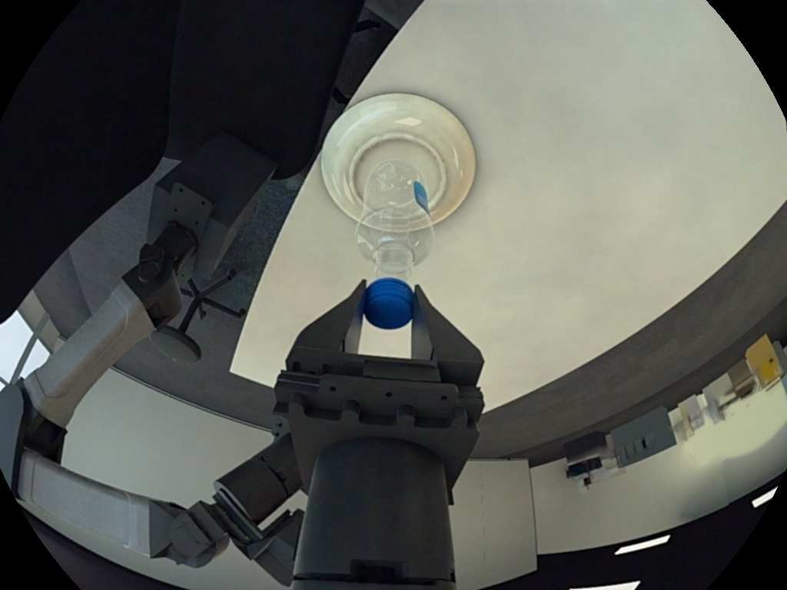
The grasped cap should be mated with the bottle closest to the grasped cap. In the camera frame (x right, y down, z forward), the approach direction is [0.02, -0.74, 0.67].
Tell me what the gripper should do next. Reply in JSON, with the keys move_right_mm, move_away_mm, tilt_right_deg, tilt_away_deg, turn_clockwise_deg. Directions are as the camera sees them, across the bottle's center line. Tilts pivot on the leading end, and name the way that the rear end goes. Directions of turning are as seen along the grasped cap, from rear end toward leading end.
{"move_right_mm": 2.3, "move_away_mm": 1.7, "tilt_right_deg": 0, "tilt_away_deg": 4, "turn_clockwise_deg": 0}

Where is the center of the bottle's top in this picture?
(393, 273)

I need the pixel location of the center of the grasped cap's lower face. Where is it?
(389, 296)

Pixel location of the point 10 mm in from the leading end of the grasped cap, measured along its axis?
(388, 307)

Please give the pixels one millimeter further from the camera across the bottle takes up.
1.0

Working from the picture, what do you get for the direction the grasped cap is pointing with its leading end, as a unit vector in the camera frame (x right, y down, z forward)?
[0.02, -0.69, 0.73]

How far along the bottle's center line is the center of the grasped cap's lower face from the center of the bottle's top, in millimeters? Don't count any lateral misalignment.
23.0 mm

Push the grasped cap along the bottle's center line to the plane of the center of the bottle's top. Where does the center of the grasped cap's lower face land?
(390, 271)
